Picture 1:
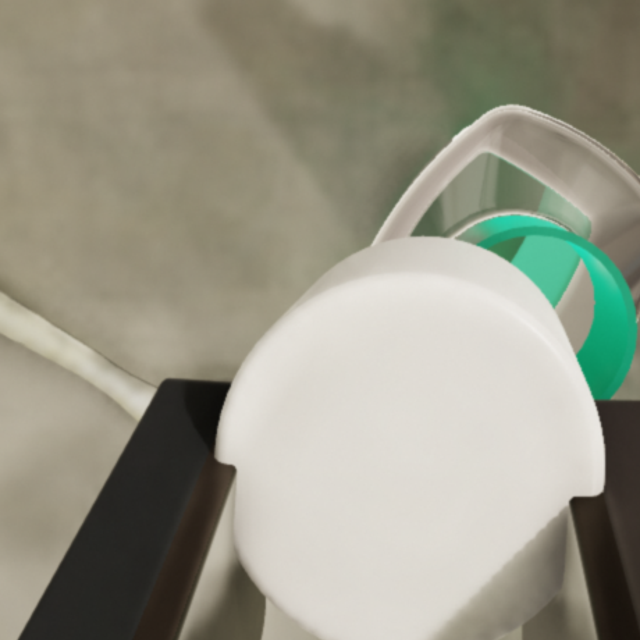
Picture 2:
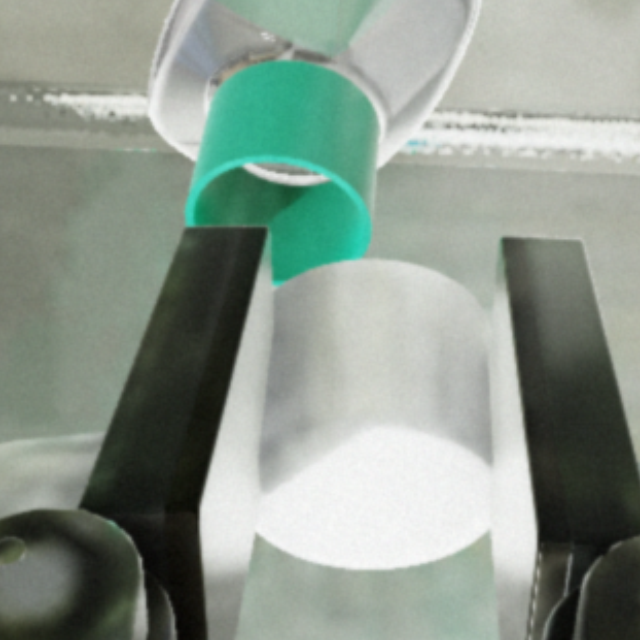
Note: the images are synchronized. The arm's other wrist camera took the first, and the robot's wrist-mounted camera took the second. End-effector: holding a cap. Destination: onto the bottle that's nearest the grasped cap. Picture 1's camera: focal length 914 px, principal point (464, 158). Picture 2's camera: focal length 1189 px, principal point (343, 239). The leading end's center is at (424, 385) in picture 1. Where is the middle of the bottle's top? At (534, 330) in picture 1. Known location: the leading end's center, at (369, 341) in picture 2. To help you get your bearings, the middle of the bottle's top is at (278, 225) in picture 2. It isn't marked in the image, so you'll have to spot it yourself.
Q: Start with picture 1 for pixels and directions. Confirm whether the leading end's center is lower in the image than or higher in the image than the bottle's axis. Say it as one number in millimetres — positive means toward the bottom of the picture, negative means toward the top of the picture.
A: 1
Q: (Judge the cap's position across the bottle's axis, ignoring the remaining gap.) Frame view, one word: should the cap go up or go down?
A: up
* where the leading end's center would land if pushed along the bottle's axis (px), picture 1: (421, 342)
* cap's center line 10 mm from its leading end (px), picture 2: (370, 427)
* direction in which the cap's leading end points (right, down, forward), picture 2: [0.00, -0.71, 0.70]
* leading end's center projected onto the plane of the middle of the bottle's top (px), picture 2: (379, 219)
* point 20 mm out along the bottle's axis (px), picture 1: (572, 381)
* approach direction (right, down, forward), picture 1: [-0.07, 0.00, 1.00]
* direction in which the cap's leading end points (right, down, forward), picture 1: [0.01, -0.03, 1.00]
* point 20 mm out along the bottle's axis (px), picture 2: (254, 375)
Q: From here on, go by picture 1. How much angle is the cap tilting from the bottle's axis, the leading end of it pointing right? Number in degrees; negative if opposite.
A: 4
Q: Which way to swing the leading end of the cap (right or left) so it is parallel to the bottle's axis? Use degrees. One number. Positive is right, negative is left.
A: -4
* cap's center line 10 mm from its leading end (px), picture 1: (416, 426)
